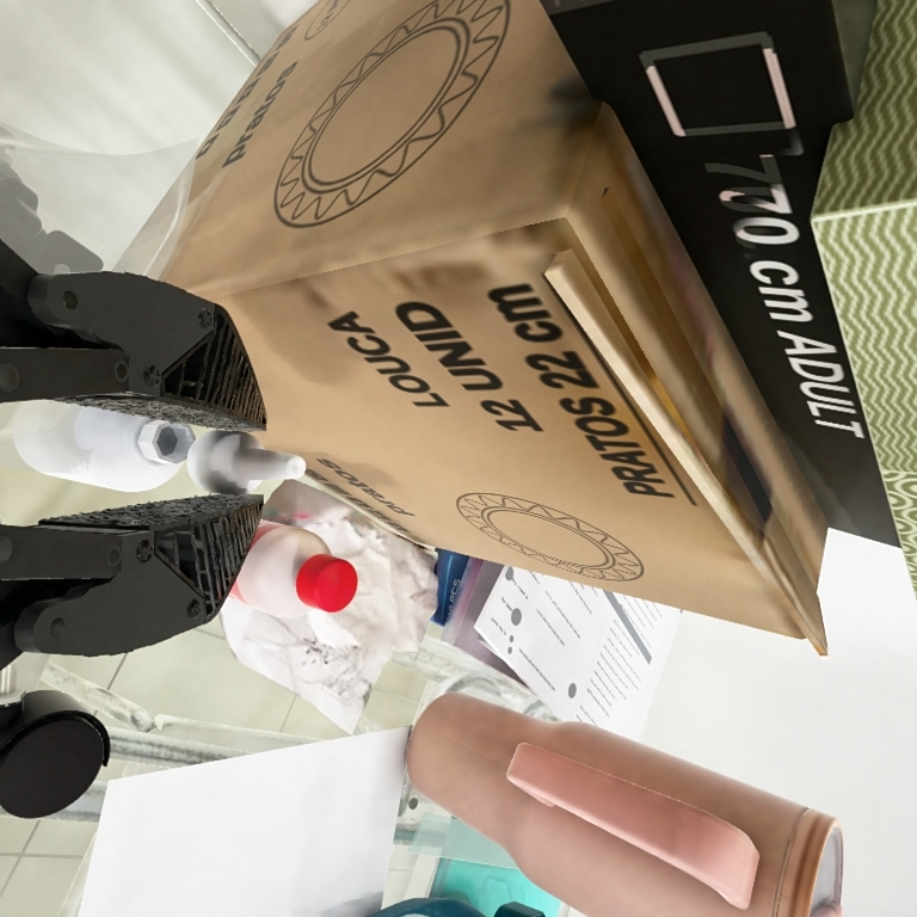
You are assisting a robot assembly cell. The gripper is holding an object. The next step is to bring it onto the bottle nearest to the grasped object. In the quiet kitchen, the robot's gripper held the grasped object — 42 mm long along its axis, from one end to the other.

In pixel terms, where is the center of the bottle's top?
(175, 441)
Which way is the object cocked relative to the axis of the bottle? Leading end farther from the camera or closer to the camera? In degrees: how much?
1° closer
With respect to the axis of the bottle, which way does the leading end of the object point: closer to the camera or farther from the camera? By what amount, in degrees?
1° closer
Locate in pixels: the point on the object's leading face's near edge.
(185, 458)
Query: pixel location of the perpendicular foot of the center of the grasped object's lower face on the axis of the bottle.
(207, 444)
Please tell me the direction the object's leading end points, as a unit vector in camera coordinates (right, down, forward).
[-0.76, -0.03, 0.65]
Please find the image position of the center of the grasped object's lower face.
(216, 461)
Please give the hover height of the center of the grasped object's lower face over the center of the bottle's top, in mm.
22.0
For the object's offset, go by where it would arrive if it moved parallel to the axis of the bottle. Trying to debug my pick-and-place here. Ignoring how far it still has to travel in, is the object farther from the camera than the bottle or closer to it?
Farther
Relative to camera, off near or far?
Far
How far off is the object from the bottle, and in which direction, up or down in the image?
5.0 mm down
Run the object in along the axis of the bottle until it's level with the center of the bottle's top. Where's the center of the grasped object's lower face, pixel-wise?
(183, 457)
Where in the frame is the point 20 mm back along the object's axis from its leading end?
(251, 463)
